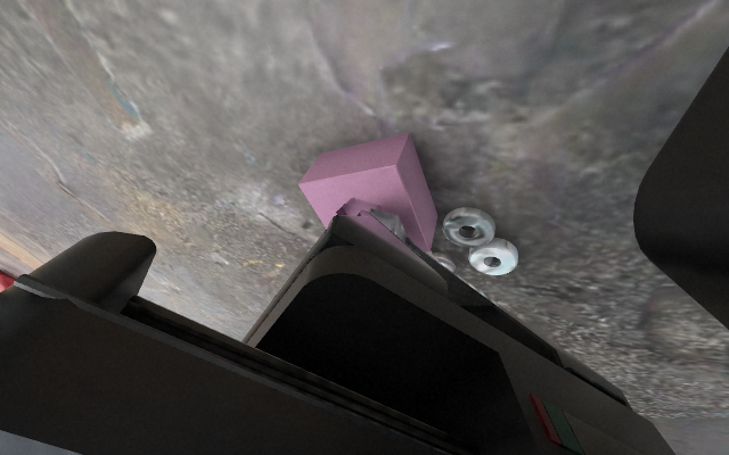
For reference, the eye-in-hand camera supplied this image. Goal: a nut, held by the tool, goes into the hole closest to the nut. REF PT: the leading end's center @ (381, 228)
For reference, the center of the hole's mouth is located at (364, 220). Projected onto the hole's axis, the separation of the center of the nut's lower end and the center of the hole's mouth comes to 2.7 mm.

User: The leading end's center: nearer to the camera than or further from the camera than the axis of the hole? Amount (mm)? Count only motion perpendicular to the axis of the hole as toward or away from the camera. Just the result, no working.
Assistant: nearer, 2.5 mm
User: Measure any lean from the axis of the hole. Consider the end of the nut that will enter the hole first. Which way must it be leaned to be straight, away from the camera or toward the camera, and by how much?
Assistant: Toward the camera, 5°
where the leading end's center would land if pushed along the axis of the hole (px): (383, 223)
